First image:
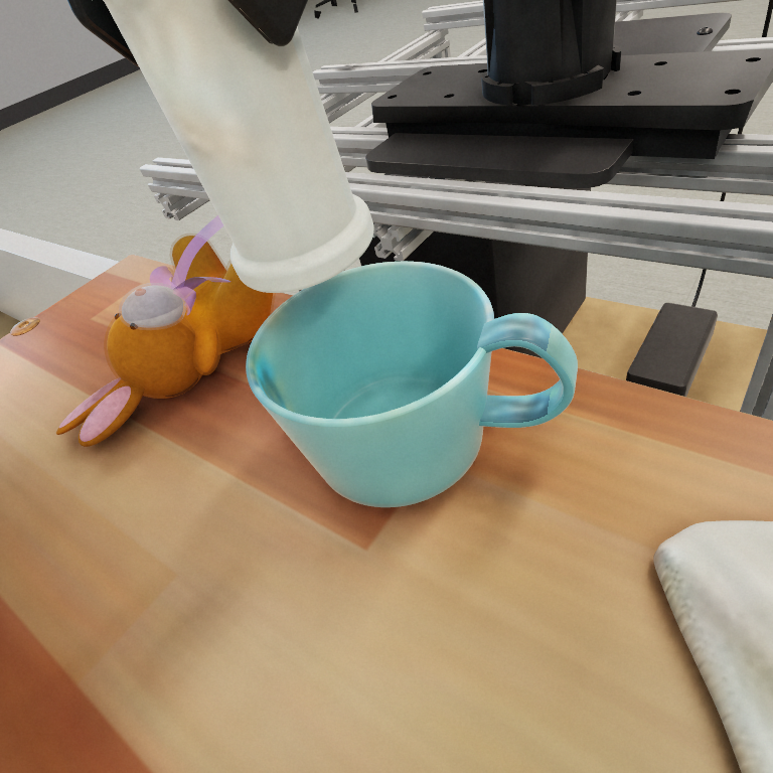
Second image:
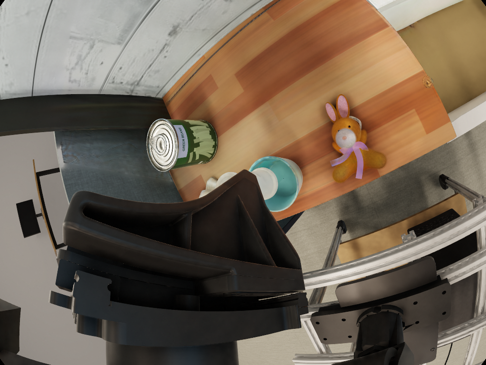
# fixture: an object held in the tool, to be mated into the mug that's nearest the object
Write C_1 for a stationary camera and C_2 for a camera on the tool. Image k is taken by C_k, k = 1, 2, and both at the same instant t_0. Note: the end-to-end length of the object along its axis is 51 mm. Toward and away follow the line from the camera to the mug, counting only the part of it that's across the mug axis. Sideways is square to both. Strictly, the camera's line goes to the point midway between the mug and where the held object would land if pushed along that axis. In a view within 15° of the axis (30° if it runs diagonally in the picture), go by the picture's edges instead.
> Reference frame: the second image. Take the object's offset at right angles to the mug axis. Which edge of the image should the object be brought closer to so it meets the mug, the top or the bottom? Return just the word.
bottom
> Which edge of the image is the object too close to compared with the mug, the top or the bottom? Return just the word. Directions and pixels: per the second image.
top
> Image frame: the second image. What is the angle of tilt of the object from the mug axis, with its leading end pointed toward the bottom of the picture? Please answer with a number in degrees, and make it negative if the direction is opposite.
+4
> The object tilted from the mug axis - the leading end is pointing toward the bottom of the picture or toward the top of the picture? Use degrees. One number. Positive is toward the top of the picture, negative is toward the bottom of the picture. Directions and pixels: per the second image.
-4
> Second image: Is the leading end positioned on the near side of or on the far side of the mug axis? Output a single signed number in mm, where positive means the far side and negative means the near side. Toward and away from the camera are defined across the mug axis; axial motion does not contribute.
-5.6
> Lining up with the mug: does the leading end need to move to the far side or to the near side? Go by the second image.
Far side
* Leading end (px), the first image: [306, 249]
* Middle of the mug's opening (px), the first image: [365, 329]
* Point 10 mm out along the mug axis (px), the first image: [355, 294]
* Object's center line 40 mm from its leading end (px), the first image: [212, 30]
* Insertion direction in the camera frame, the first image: [0.21, 0.71, 0.67]
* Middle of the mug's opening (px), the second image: [270, 184]
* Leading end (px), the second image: [263, 183]
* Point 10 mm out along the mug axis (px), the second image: [266, 187]
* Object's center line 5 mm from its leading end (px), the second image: [261, 184]
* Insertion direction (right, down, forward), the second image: [0.52, -0.20, 0.83]
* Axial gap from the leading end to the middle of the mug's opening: 22.8 mm
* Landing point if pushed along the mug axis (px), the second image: [273, 178]
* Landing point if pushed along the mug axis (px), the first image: [336, 335]
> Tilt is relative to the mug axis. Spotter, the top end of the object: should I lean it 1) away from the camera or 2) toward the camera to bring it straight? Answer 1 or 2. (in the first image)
1
